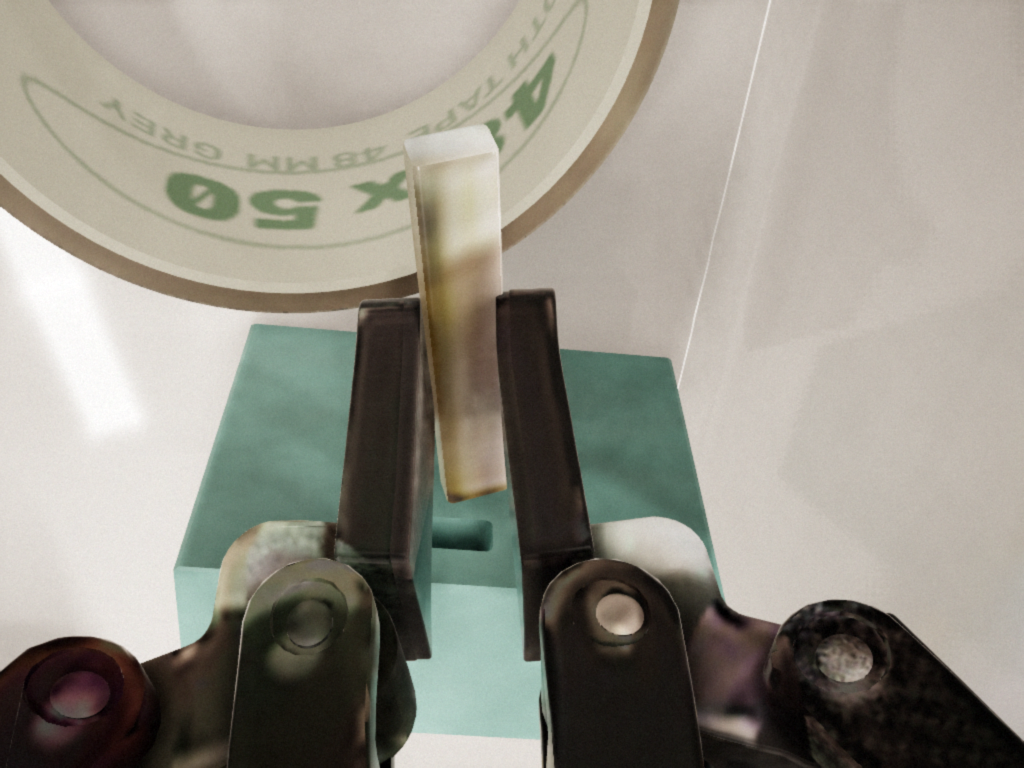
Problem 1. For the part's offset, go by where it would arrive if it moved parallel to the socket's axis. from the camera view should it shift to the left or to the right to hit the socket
to the left
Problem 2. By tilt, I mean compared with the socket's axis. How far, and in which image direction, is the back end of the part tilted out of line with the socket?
6.3° to the left
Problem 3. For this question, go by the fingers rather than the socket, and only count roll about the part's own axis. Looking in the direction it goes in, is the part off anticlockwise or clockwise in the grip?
anticlockwise
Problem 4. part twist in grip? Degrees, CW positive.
-14.7°
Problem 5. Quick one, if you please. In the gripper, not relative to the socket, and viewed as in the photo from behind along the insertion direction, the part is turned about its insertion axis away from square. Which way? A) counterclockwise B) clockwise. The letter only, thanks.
A
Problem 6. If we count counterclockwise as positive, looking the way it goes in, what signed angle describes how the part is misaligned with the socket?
16.8°
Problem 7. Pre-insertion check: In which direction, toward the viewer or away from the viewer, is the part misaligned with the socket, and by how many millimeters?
Away from the viewer, 3.3 mm
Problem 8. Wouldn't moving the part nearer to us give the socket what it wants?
Yes
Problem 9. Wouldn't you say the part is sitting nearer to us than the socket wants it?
No
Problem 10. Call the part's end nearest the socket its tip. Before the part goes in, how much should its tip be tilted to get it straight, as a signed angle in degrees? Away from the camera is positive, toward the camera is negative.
-14.4°
